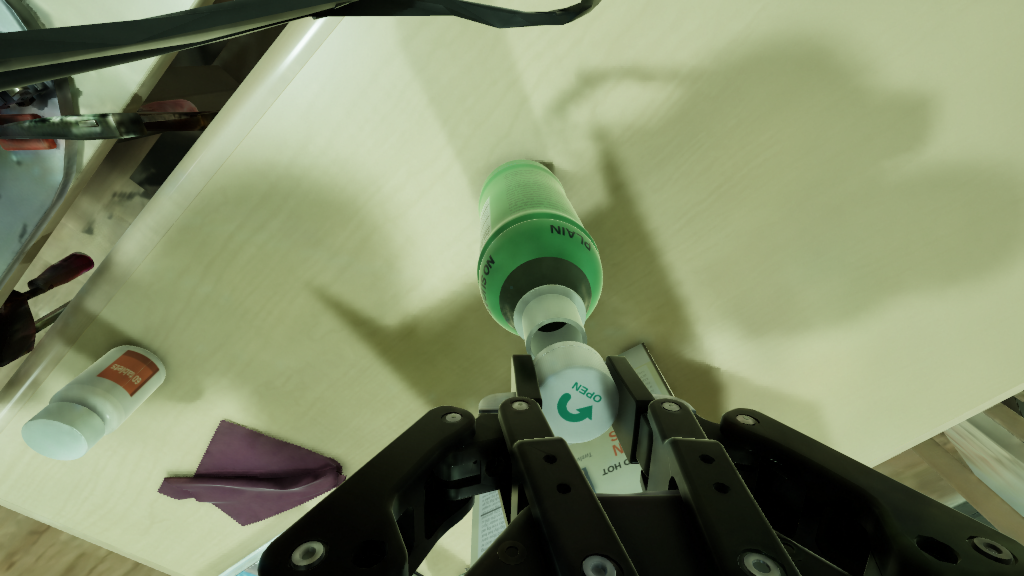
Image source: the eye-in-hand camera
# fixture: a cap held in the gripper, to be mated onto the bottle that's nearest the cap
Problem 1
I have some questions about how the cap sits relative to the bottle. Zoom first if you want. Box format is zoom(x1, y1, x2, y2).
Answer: zoom(470, 290, 640, 460)
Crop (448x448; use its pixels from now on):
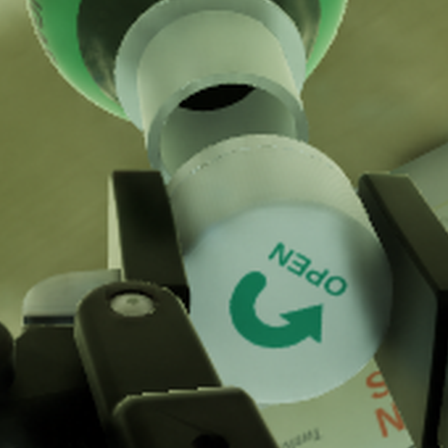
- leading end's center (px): [256, 232]
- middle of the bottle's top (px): [228, 142]
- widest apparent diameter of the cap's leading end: 211 px
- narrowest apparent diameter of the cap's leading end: 190 px
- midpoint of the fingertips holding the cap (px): [254, 232]
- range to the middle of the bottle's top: 18.0 cm
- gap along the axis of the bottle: 14 mm
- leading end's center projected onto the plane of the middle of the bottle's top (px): [240, 173]

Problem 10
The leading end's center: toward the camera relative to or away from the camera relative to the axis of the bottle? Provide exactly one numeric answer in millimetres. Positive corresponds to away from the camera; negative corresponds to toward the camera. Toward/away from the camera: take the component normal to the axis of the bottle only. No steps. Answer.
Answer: +6

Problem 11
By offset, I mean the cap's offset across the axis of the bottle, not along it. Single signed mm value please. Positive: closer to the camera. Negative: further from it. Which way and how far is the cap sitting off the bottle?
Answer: -6

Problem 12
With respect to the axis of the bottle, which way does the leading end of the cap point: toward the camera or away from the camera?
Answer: away

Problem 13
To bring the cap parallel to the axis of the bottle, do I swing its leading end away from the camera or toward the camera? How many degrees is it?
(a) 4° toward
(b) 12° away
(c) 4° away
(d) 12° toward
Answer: d
